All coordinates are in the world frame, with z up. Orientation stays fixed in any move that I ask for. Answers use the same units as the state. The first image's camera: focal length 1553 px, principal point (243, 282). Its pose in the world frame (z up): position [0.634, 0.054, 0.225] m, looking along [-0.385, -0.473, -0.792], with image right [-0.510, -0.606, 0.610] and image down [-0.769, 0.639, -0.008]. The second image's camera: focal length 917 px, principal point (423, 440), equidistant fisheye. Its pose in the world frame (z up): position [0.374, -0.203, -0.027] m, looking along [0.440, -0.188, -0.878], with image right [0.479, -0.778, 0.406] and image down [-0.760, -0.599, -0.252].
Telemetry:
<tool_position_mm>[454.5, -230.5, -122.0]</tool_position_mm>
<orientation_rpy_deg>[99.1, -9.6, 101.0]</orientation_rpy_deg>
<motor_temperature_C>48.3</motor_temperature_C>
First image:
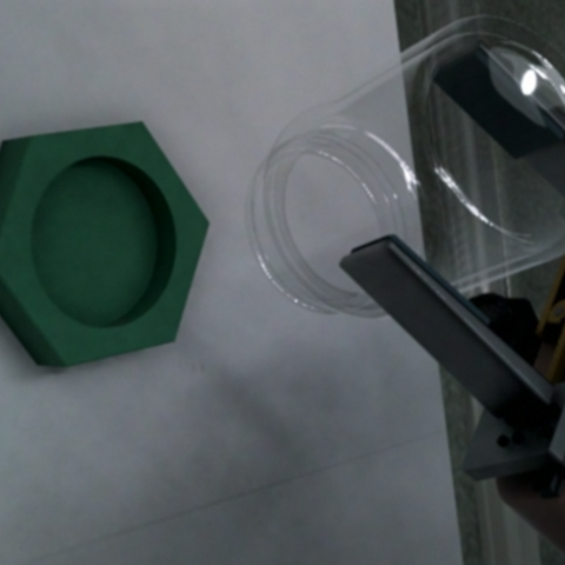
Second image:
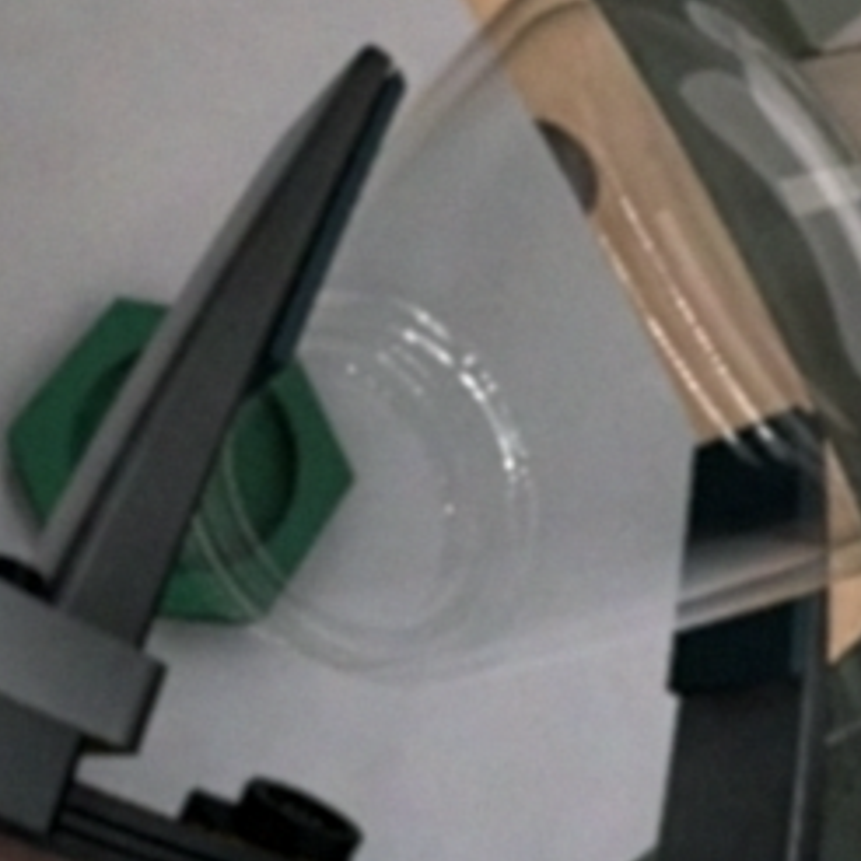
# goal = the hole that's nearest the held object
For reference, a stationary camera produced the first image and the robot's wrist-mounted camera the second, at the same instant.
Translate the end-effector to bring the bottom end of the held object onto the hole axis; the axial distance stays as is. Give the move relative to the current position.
[18.1, 25.3, 0.0]

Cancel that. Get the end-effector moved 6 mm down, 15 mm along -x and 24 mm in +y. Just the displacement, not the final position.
[-15.0, 24.0, -6.0]
